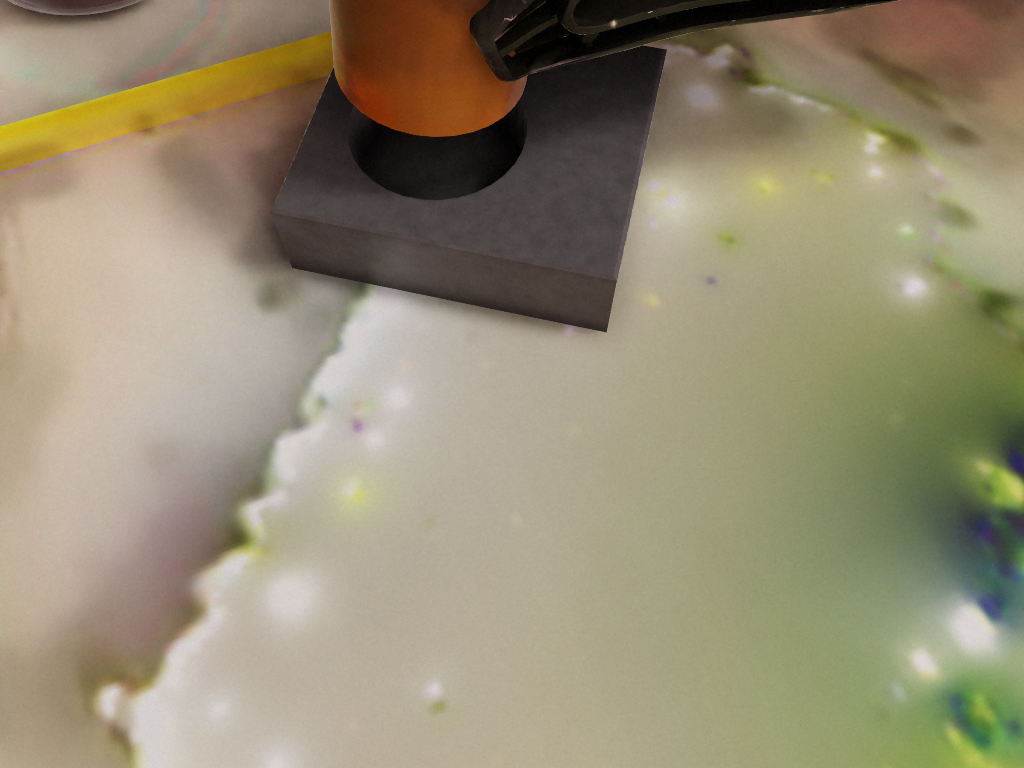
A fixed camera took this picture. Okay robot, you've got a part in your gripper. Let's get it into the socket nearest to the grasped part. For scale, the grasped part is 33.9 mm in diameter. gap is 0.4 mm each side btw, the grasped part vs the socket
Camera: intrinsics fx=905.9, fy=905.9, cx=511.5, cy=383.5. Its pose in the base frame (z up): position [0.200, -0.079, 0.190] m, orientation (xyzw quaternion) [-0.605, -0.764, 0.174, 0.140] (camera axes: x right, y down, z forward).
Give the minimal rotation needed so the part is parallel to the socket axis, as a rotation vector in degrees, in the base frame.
[5, 4, 0]

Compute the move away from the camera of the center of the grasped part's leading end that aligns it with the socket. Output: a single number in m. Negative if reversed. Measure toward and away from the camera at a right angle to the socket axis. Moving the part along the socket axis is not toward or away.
0.0006
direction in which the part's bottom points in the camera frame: [-0.11, 0.48, 0.87]
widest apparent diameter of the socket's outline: 179 px
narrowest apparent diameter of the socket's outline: 139 px
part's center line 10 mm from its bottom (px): (433, 17)
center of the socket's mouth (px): (437, 127)
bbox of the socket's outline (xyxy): [347, 60, 526, 199]

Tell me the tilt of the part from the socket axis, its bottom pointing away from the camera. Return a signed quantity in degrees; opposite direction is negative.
-2
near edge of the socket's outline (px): (444, 199)
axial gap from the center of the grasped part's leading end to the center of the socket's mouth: 0.0165 m

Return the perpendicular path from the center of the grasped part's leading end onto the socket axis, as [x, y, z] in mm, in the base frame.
[-0.5, -0.3, 0.0]

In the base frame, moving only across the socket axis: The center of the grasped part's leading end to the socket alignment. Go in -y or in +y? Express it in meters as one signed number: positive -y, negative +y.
0.0003
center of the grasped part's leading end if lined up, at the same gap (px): (430, 62)
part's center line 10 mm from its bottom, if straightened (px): (426, 19)

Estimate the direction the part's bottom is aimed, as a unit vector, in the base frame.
[0.08, -0.09, -0.99]

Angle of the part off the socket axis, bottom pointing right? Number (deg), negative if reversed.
-6
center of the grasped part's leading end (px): (431, 64)
